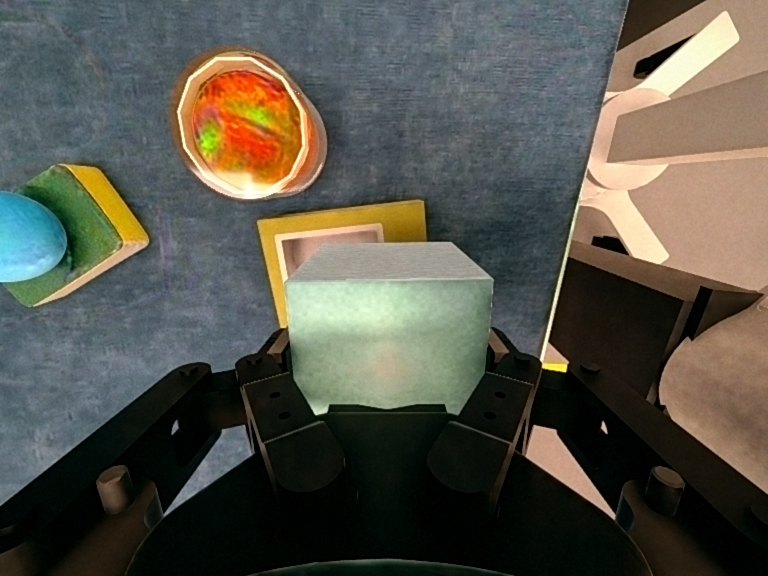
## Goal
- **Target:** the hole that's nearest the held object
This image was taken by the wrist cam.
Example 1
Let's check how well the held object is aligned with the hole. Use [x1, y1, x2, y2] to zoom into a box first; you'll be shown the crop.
[270, 140, 590, 460]
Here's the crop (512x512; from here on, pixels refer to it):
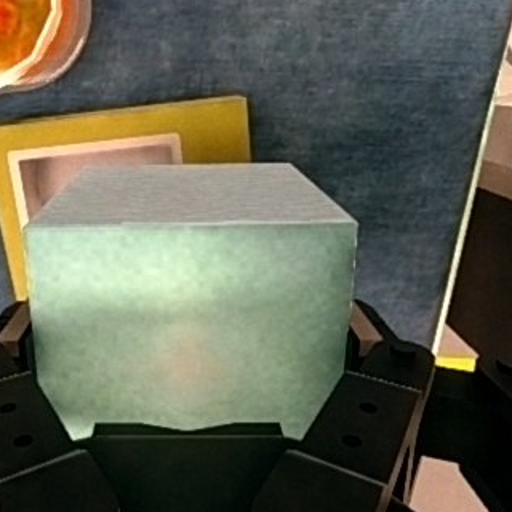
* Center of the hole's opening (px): (105, 227)
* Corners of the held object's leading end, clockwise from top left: (80, 165), (291, 162), (282, 352), (93, 354)
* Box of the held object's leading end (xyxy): [80, 162, 291, 354]
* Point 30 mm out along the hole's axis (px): (95, 247)
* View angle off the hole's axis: 18°
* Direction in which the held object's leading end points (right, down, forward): [0.01, -0.29, 0.96]
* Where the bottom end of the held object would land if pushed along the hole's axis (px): (185, 214)

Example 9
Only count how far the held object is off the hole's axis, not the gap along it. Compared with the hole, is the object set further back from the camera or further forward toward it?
Further forward

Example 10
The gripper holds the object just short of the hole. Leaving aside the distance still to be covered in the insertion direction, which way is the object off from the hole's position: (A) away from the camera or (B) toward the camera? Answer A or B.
B

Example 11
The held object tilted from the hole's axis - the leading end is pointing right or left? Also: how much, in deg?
0°

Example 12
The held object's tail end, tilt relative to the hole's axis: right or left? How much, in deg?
0°

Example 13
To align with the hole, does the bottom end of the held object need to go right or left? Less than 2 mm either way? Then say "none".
Left

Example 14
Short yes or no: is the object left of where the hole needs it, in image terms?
No

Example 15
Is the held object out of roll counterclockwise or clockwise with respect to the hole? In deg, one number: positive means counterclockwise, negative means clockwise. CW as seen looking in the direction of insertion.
-5
